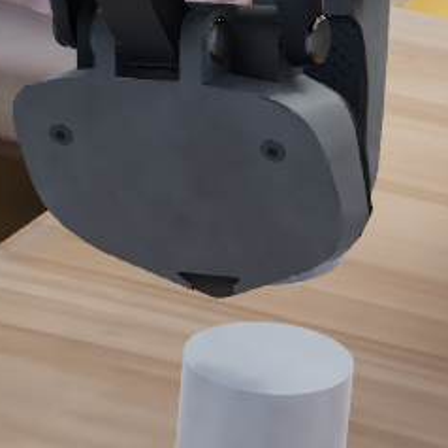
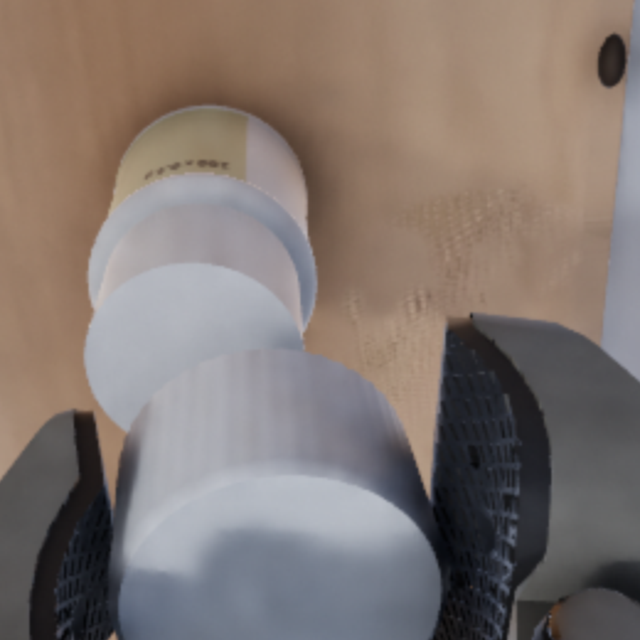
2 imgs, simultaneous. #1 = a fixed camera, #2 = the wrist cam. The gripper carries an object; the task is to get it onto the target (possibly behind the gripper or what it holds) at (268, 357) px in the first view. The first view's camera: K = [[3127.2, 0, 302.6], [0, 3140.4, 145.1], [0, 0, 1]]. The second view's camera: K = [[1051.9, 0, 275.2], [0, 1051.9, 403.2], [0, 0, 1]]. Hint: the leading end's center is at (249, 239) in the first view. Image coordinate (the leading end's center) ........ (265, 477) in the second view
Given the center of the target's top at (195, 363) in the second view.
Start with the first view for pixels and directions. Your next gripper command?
Tilt the object's rear end 4° further from the camera, pivoting on its leading end. Shift the object 5.5 mm to the right and 8.5 mm further from the camera. Then slide it straight on.
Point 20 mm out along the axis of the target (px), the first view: (277, 258)
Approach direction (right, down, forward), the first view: [-0.09, 0.93, 0.35]
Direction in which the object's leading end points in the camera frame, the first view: [-0.07, 0.91, 0.41]
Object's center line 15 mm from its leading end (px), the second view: (275, 554)
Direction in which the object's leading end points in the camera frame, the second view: [-0.08, -0.51, 0.85]
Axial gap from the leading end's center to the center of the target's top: 26.8 mm
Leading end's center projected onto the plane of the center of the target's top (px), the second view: (264, 370)
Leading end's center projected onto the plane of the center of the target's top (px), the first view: (237, 373)
